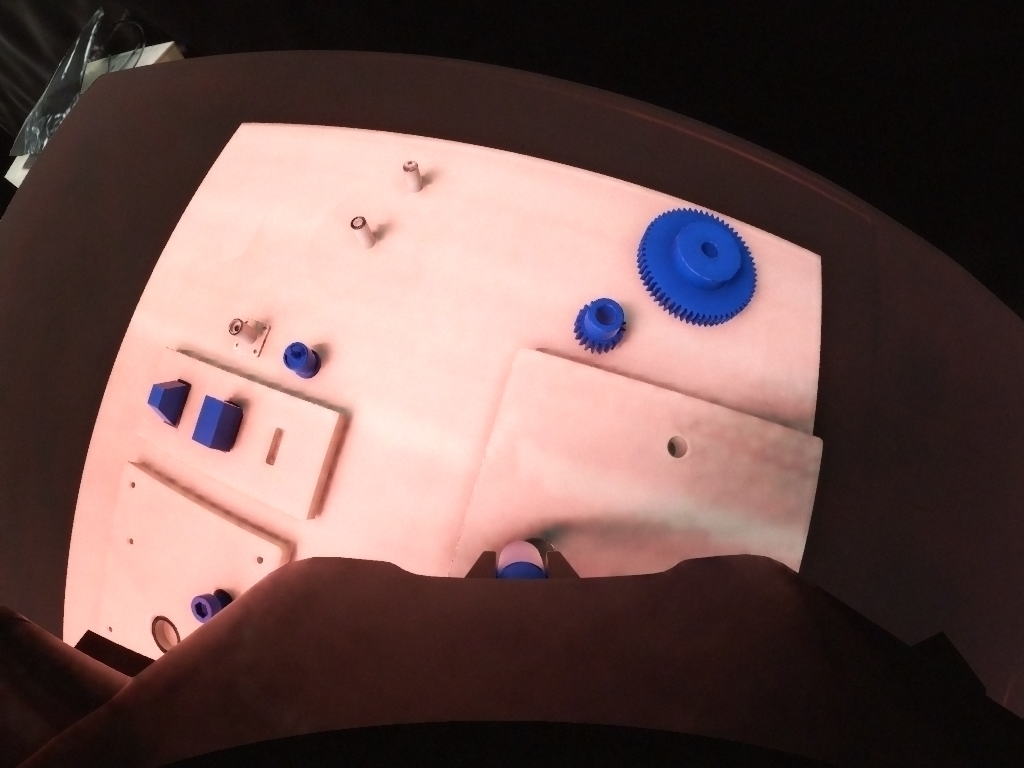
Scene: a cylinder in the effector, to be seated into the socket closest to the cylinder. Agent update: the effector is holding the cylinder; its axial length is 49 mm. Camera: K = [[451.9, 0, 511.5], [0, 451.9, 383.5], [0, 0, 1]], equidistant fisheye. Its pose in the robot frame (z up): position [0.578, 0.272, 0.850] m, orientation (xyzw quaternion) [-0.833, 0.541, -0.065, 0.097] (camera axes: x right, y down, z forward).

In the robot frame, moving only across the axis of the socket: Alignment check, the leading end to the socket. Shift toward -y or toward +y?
-y
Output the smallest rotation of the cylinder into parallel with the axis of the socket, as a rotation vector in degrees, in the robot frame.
[0, 1, 0]
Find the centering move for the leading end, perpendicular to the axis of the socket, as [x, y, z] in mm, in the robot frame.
[2.5, -5.3, 0.0]
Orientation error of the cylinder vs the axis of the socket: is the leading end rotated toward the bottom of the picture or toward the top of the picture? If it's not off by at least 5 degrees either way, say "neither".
neither
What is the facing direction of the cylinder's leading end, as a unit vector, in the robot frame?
[0.01, -0.01, -1.00]
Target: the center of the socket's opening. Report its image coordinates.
(535, 559)
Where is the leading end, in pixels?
(520, 560)
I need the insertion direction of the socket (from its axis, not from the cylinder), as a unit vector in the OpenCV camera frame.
[0.00, 0.23, 0.97]
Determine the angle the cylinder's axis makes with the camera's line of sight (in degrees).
9 degrees
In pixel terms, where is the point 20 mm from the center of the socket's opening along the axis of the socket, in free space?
(538, 568)
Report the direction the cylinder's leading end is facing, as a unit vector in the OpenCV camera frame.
[0.01, 0.22, 0.97]
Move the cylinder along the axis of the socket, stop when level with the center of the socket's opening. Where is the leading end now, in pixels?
(520, 560)
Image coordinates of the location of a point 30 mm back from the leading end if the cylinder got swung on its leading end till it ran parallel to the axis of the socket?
(522, 574)
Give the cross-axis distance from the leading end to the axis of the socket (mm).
5.8 mm
